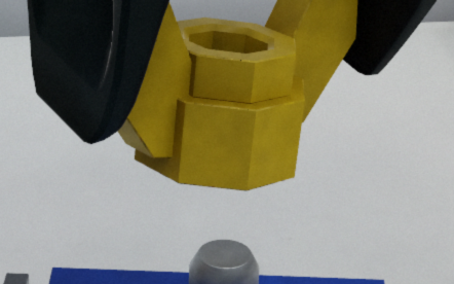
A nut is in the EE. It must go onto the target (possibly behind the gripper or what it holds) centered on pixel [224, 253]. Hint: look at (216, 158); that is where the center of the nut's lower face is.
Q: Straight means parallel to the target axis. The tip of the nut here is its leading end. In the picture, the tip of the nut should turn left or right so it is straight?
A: right
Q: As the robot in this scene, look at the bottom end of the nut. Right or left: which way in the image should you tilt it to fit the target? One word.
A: right
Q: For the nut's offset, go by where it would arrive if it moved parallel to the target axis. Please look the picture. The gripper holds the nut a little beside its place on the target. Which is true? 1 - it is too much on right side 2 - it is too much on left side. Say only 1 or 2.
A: 2
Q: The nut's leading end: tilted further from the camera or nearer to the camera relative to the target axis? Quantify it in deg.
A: nearer, 7°
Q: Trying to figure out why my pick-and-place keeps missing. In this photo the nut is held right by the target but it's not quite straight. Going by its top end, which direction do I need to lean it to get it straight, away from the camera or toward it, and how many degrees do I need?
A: Toward the camera, 7°
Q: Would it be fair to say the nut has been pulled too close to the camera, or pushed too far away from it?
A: pushed
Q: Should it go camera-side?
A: Yes.
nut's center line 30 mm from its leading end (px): (230, 24)
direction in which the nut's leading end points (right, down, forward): [-0.13, 0.90, 0.43]
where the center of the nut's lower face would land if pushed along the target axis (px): (212, 249)
